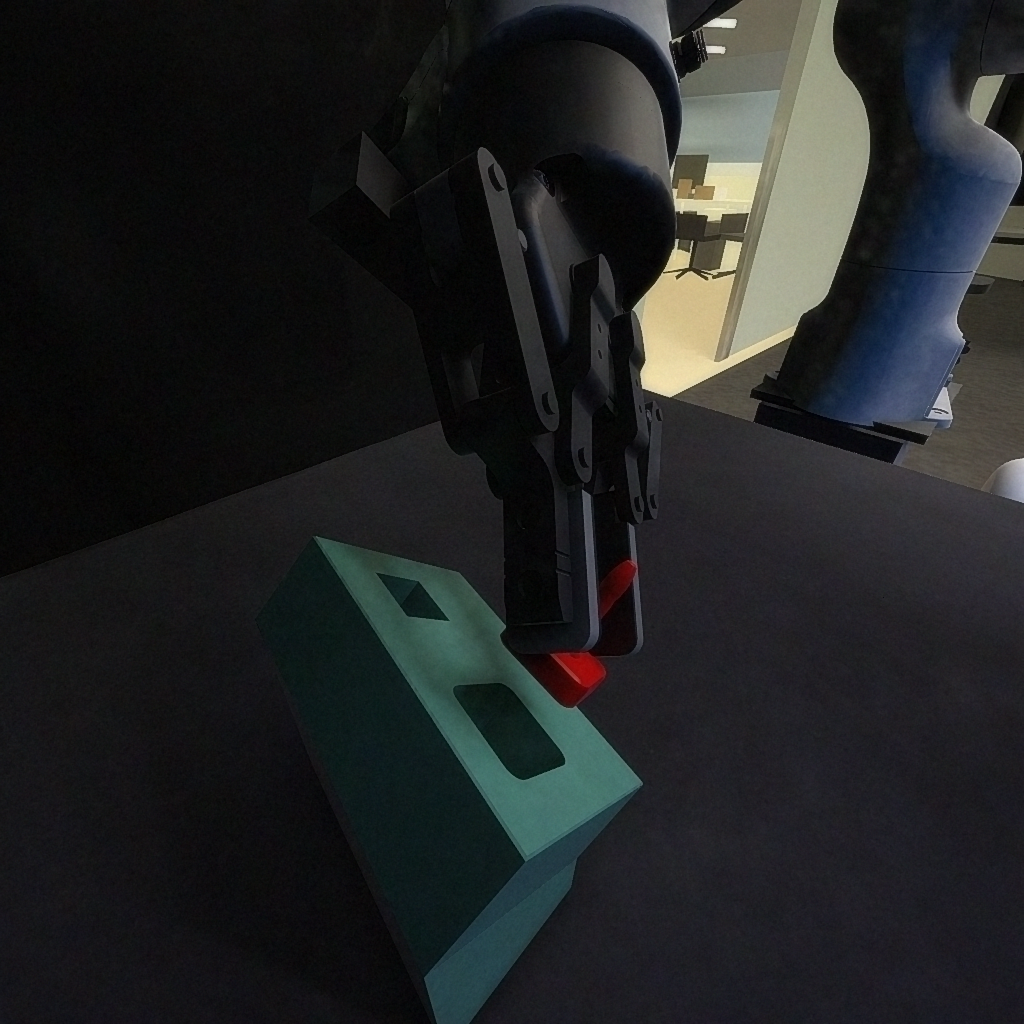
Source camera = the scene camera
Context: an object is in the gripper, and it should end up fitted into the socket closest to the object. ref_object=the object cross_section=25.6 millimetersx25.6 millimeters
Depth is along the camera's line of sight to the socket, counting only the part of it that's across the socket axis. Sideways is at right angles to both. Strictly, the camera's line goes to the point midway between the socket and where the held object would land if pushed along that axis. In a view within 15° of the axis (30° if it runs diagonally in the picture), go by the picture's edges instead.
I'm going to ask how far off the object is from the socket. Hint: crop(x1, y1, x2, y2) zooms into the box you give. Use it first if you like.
crop(290, 380, 700, 790)
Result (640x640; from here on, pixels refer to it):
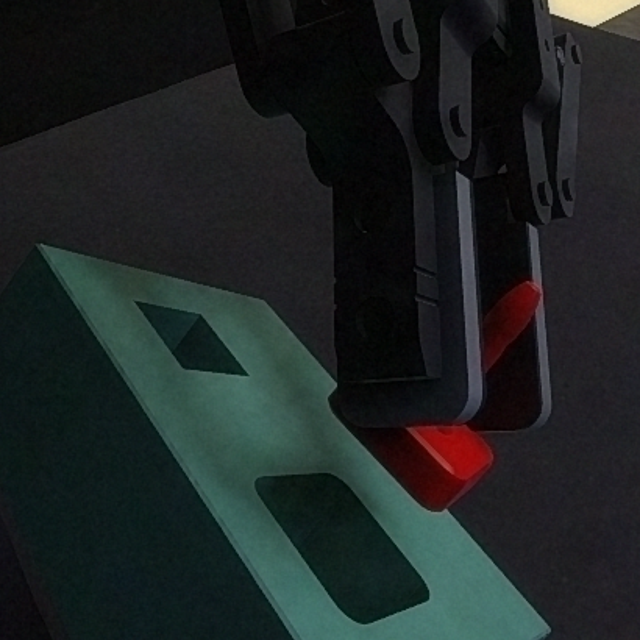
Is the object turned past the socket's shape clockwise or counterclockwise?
counterclockwise
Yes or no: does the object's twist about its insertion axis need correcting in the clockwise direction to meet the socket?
Yes
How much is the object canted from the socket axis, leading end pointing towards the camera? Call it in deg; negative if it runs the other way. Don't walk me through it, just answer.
-1
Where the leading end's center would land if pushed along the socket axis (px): (335, 524)
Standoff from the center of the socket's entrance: 18.5 mm
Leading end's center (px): (399, 446)
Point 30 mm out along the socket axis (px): (451, 408)
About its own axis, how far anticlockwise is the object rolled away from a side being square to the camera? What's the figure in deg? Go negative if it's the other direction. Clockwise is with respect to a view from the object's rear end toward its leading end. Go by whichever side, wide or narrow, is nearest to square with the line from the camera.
-9
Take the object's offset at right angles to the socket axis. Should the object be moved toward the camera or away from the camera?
toward the camera
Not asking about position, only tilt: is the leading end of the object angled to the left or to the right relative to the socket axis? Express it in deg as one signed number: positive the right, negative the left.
-1
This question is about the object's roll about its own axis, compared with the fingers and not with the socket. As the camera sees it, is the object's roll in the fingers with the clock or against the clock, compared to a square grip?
against the clock
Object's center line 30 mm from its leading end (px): (510, 315)
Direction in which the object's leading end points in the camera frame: [-0.61, 0.78, 0.16]
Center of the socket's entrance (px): (344, 539)
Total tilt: 1°
